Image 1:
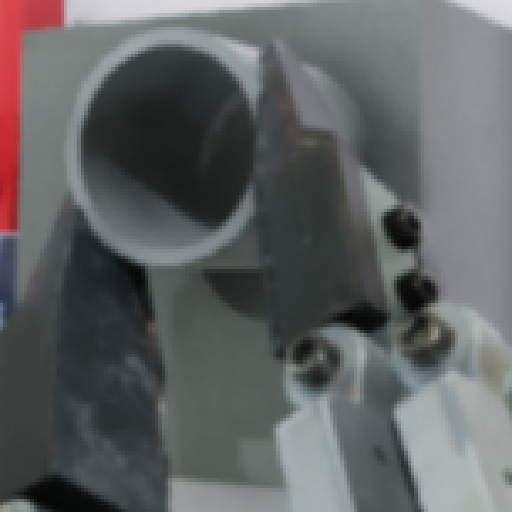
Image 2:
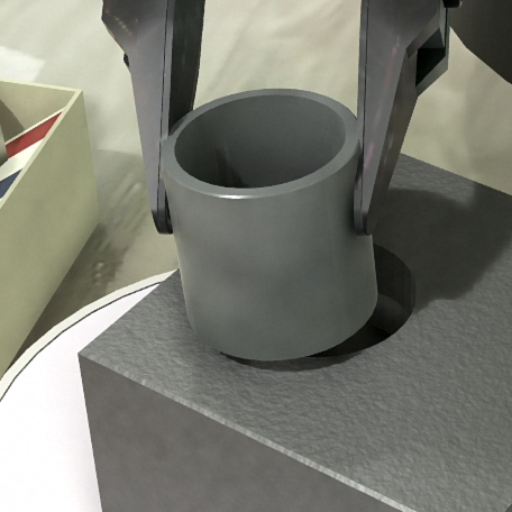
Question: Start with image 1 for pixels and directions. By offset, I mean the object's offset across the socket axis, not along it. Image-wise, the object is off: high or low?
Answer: High

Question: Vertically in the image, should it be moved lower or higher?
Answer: Lower

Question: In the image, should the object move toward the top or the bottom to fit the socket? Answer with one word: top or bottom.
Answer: bottom

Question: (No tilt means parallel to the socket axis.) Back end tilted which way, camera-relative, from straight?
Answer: Toward the camera.

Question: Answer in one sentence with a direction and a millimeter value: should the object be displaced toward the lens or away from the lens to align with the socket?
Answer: It should be displaced 0.9 mm away from the lens.
